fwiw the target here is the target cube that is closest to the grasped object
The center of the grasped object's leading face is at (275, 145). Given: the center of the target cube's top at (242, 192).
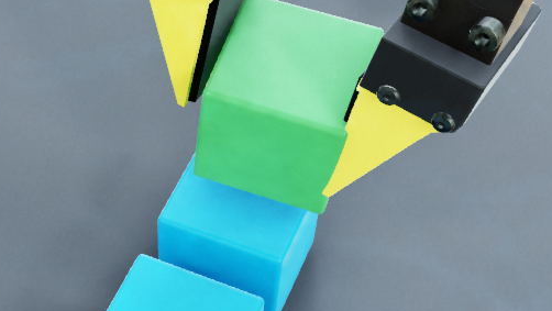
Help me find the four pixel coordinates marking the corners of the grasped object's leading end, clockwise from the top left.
(232, 79), (357, 115), (322, 217), (191, 176)
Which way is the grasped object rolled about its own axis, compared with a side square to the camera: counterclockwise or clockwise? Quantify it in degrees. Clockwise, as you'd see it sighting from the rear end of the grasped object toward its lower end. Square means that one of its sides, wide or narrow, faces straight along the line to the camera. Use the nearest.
7 degrees clockwise
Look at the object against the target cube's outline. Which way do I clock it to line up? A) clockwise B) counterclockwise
A
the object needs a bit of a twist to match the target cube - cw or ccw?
cw
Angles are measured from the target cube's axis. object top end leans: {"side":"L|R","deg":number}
{"side":"R","deg":4}
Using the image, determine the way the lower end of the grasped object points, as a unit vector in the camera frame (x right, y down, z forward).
[0.05, 0.52, 0.86]
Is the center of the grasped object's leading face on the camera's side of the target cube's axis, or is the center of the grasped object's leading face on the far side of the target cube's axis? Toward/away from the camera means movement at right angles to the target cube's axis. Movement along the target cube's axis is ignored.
Far side
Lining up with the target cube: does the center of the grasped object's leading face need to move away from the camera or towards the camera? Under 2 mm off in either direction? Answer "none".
Towards
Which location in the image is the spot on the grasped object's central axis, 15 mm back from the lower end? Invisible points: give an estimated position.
(285, 104)
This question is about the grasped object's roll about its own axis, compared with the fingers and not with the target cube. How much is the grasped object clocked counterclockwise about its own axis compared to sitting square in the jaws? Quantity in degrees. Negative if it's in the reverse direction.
12
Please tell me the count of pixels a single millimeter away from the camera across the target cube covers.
3.4
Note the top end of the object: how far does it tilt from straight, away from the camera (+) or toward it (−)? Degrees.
-4°
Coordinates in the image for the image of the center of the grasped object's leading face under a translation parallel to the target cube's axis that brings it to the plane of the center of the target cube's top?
(272, 168)
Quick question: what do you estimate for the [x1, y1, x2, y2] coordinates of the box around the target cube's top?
[155, 127, 328, 263]
